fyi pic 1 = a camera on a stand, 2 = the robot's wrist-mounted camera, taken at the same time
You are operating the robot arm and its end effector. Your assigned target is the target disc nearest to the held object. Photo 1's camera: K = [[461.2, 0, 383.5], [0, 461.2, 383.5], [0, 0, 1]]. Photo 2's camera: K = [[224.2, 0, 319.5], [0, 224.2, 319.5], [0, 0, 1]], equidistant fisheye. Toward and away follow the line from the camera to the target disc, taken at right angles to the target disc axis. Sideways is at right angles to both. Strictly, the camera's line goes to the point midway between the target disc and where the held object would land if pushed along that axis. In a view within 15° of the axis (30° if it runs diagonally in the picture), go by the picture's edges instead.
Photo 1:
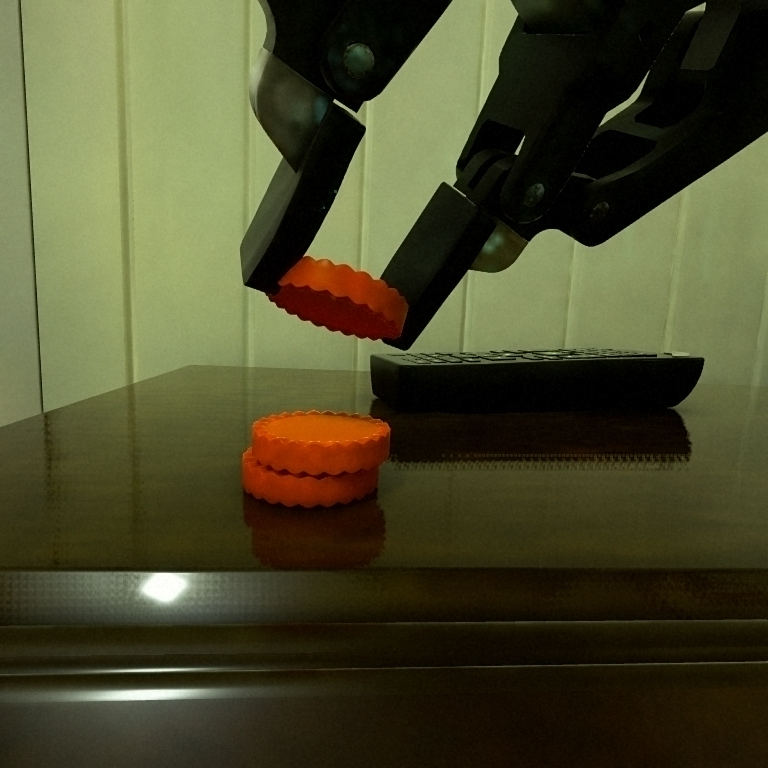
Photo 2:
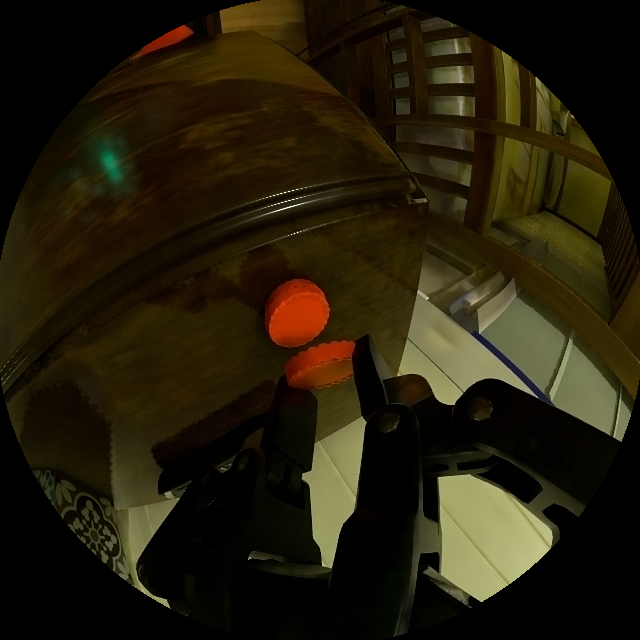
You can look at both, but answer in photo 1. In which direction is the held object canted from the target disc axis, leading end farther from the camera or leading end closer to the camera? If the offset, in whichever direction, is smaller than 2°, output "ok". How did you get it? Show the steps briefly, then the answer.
If it were straight, the held object would be seen about 89° from end-on
It's seen about 104° from end-on
Its back end leans 104 - 89 = 15° farther from the camera, so its leading end points closer to the camera
Answer: closer
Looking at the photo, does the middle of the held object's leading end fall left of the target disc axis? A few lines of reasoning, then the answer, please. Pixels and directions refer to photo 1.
Leading end at (333, 316), target disc at (322, 424)
Gap along the axis ≈ 25.0 mm
Pushed straight on, it lands at (330, 424)
Its miss has a component of 7.5 px right
Scale that way ≈ 4.29 px/mm
Offset = 7.5 / 4.29 = 1.7 mm
Answer: no
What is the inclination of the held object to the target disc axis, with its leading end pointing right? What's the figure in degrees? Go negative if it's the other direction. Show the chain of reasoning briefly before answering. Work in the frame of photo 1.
Leading end at (333, 316)
10 mm back along its center line: (345, 276)
If it were straight, that would be at (334, 271)
The difference has a component of 11.5 px right
At about 4.43 px/mm, that's 11.5 / 4.43 = 2.6 mm
Its back end leans asin(2.6 / 10) = 15° that way, so its leading end points left
Answer: -15
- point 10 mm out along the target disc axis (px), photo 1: (323, 382)
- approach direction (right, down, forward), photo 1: [-0.05, 0.99, 0.15]
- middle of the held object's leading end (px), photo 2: (323, 360)
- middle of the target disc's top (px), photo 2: (300, 322)
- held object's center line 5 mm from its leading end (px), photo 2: (326, 371)
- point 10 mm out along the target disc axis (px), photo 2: (310, 335)
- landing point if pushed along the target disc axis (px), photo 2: (297, 324)
